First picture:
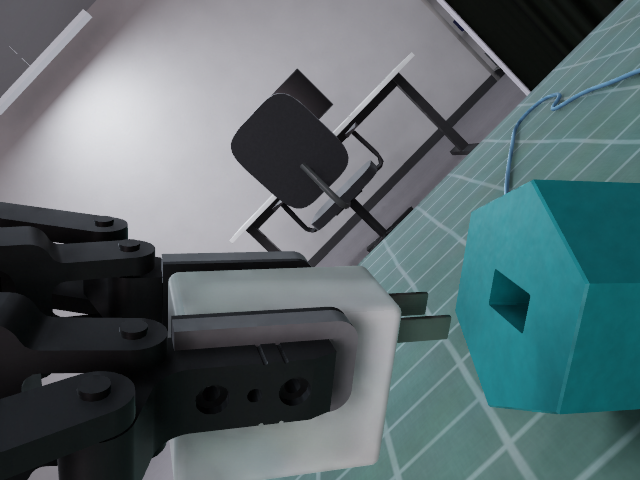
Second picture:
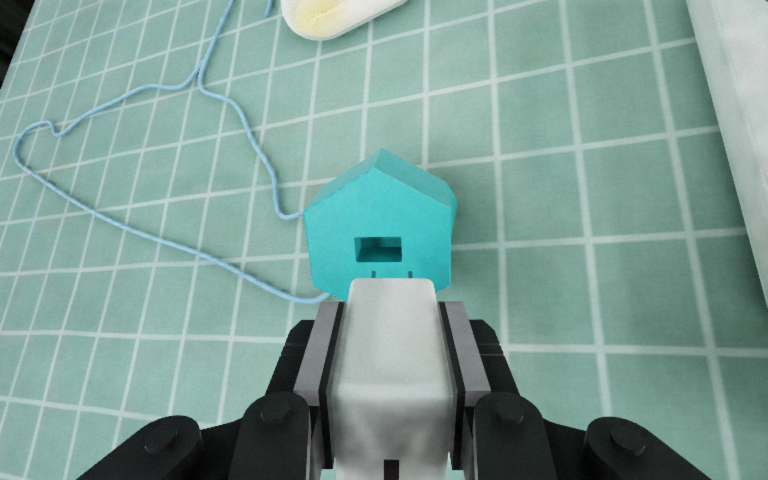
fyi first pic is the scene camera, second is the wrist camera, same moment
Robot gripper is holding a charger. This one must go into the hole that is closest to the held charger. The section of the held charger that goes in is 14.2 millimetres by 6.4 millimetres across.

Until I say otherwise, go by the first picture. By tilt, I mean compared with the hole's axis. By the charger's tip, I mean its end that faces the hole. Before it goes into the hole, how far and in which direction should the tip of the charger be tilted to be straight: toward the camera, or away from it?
3° toward the camera

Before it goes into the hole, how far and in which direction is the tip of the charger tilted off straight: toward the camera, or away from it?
3° away from the camera

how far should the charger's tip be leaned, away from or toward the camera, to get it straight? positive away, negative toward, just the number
-3°

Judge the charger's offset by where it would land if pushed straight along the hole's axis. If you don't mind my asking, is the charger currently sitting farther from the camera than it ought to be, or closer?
closer

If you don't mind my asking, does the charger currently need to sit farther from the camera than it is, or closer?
farther

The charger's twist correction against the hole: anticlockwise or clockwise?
The twist correction is anticlockwise.

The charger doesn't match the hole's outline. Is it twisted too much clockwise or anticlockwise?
clockwise

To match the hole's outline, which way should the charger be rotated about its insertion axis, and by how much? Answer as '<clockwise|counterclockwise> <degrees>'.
counterclockwise 3

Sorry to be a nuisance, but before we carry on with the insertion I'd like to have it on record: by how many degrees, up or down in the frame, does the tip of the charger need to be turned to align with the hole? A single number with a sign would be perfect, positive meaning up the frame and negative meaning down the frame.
-2°

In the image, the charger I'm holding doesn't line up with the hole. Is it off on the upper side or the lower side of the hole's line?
lower

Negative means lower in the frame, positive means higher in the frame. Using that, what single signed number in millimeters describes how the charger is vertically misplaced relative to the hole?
-3.5 mm
